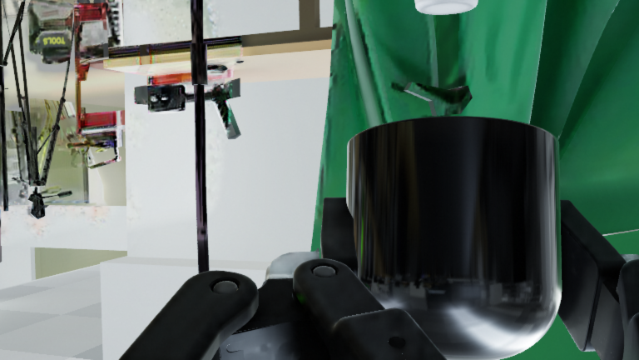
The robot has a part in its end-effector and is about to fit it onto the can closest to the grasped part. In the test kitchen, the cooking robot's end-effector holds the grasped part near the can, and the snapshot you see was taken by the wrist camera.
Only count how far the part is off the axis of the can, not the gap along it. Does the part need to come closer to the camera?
Yes.

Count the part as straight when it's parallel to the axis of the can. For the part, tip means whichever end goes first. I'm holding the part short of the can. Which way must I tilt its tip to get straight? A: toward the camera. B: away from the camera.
A

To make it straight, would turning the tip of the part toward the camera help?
Yes
